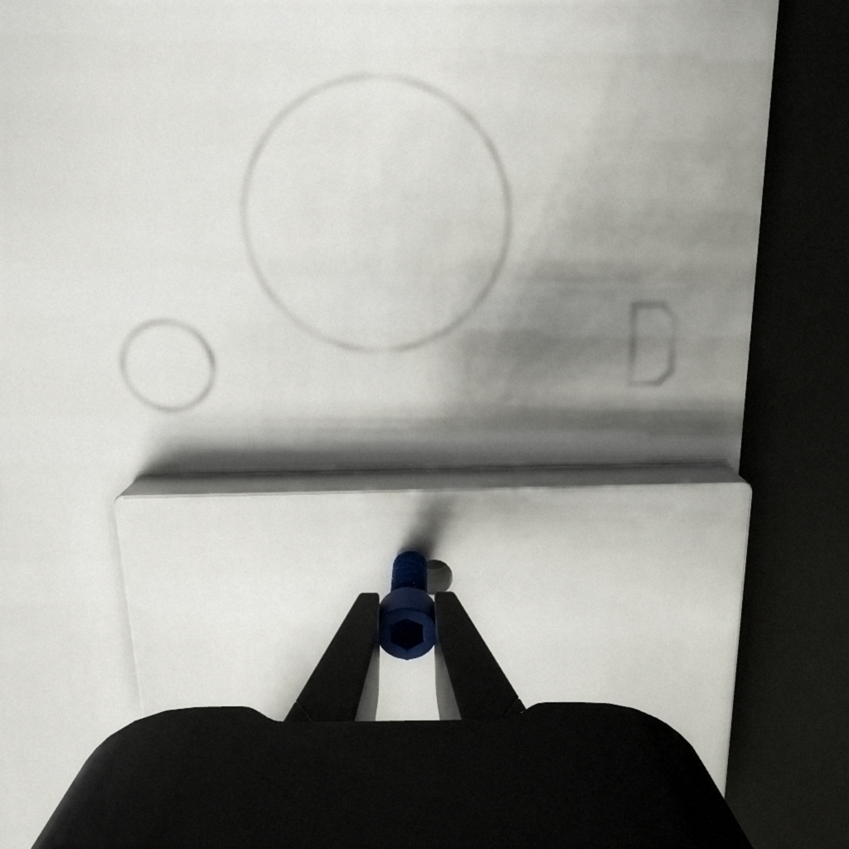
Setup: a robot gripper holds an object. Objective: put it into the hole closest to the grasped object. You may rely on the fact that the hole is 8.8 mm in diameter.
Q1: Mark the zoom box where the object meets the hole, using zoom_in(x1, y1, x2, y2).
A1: zoom_in(330, 500, 490, 660)
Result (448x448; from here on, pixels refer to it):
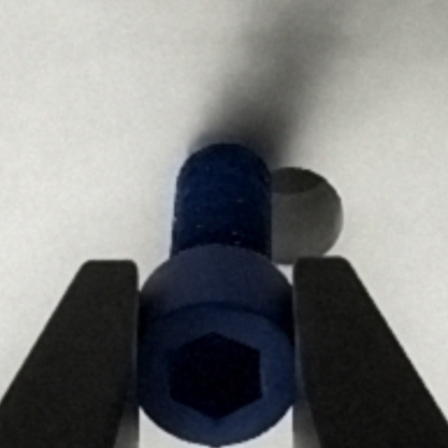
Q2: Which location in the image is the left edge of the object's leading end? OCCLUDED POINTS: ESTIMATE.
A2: (175, 181)
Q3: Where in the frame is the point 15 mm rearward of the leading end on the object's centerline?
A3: (219, 277)
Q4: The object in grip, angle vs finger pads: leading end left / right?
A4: Right
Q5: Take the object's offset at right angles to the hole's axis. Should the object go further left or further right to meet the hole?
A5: right
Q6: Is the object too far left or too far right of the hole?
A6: left
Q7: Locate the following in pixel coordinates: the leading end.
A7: (224, 182)
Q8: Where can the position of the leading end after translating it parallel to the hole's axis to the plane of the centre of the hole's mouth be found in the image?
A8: (224, 179)
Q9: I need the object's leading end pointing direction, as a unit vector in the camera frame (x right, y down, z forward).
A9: [0.01, -0.33, 0.94]
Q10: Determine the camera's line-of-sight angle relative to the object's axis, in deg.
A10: 30
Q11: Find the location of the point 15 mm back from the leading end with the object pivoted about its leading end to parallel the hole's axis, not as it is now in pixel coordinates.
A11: (221, 263)
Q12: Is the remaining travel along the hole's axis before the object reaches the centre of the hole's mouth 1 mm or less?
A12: Yes
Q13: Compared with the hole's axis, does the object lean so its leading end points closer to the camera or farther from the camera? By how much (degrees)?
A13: 4 degrees closer
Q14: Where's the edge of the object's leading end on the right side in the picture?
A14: (272, 182)
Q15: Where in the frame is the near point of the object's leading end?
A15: (224, 139)
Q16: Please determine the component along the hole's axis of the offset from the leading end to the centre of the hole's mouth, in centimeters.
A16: 0.1
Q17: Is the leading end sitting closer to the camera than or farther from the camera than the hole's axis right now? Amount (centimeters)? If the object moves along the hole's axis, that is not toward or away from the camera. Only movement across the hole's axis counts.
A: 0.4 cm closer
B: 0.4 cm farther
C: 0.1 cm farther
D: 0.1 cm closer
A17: A
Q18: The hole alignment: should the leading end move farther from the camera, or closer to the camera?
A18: Farther
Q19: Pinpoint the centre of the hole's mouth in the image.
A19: (290, 217)
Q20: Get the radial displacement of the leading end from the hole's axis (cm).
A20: 0.7
